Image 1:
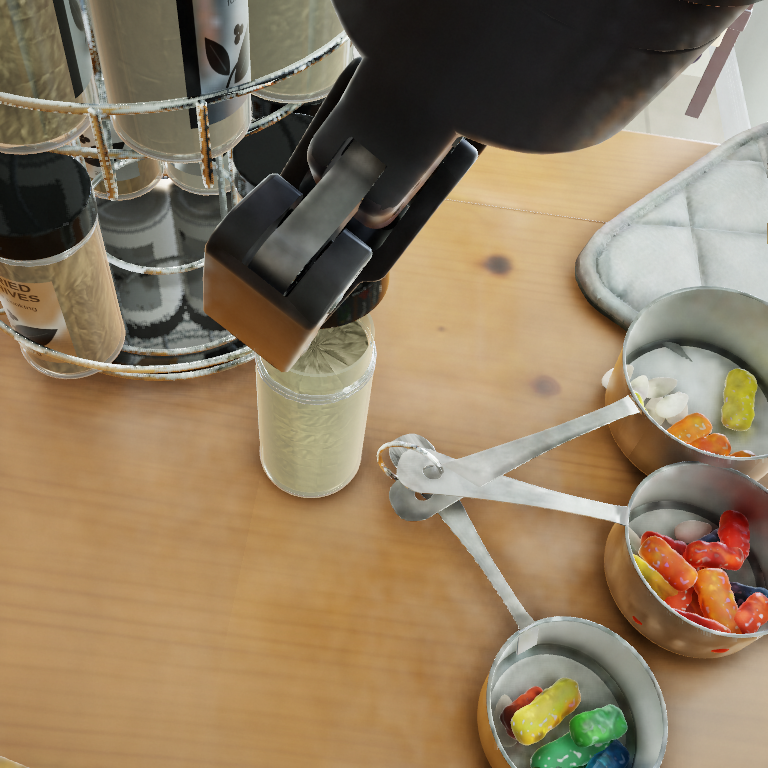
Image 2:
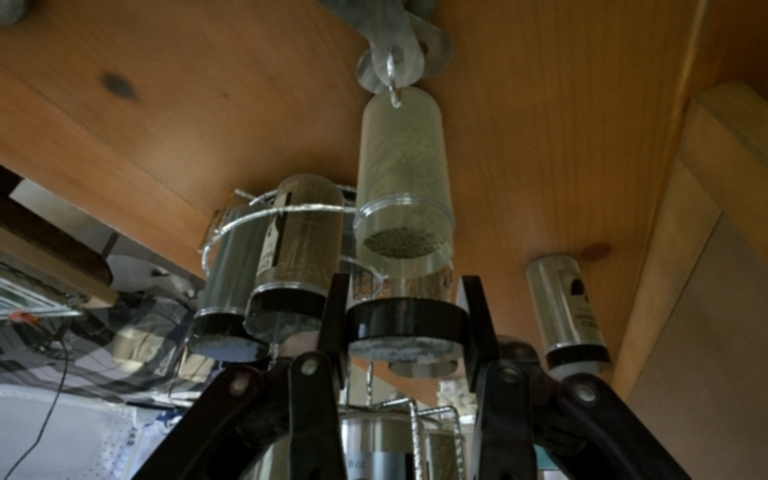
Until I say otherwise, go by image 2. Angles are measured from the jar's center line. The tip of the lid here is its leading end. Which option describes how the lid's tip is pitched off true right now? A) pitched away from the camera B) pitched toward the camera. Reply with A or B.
B
